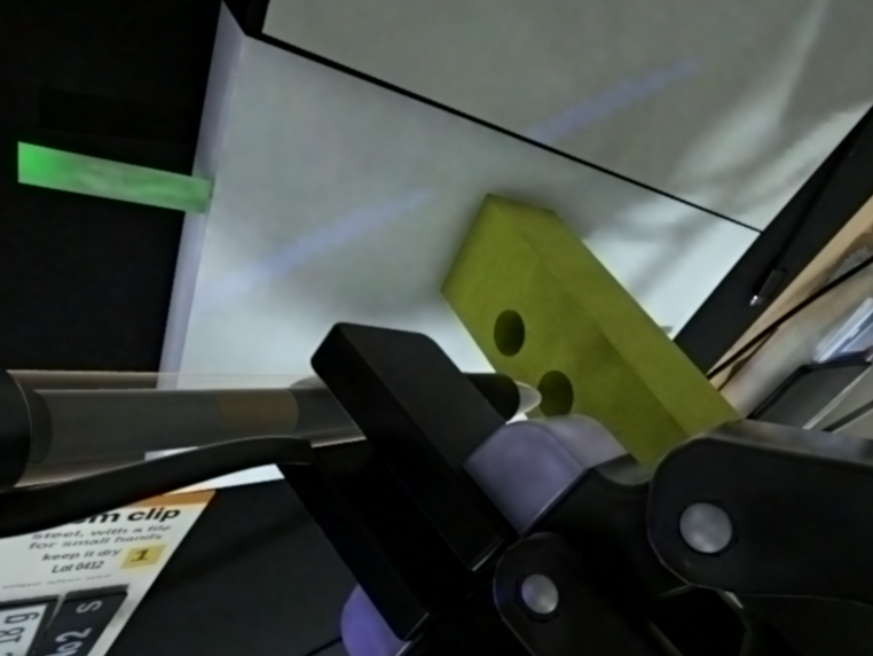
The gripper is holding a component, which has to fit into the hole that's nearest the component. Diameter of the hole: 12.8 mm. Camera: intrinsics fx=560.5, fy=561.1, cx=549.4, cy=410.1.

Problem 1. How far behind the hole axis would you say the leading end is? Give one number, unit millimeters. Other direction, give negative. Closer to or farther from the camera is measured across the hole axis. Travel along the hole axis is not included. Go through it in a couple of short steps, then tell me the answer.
Leading end at (534, 397), hole at (554, 395)
Gap along the axis ≈ 7.2 mm
Pushed straight in, it lands at (554, 396)
Its miss has a component of 0.1 px toward the viewer
Scale that way ≈ 2.86 px/mm
Offset = 0.1 / 2.86 = 0.0 mm
Answer: 0.0
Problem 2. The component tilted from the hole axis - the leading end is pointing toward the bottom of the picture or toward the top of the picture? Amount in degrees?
down, 1 degree
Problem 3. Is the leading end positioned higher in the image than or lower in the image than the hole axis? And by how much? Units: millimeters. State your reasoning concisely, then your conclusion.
Leading end at (534, 397), hole at (554, 395)
Gap along the axis ≈ 7.2 mm
Pushed straight in, it lands at (554, 396)
Its miss has a component of 0.6 px toward the bottom of the picture
Scale that way ≈ 3.96 px/mm
Offset = 0.6 / 3.96 = 0.2 mm
Answer: lower, 0.2 mm
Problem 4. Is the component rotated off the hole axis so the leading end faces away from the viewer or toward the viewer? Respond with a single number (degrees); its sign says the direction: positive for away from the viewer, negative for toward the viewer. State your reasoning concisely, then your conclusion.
If it were straight, the component would be seen about 46° from end-on
It's seen about 26° from end-on
Its rear end leans 46 - 26 = 20° toward the viewer, so its leading end points away from the viewer
Answer: +20
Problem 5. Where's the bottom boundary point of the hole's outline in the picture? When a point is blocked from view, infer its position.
(556, 421)
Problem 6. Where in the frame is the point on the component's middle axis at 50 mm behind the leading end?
(398, 405)
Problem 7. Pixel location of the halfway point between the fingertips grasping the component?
(345, 383)
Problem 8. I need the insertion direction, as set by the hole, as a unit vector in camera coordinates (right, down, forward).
[0.69, -0.07, 0.72]
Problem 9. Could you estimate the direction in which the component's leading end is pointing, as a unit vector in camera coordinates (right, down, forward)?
[0.42, -0.04, 0.91]
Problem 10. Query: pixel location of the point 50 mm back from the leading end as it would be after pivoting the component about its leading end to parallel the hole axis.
(336, 413)
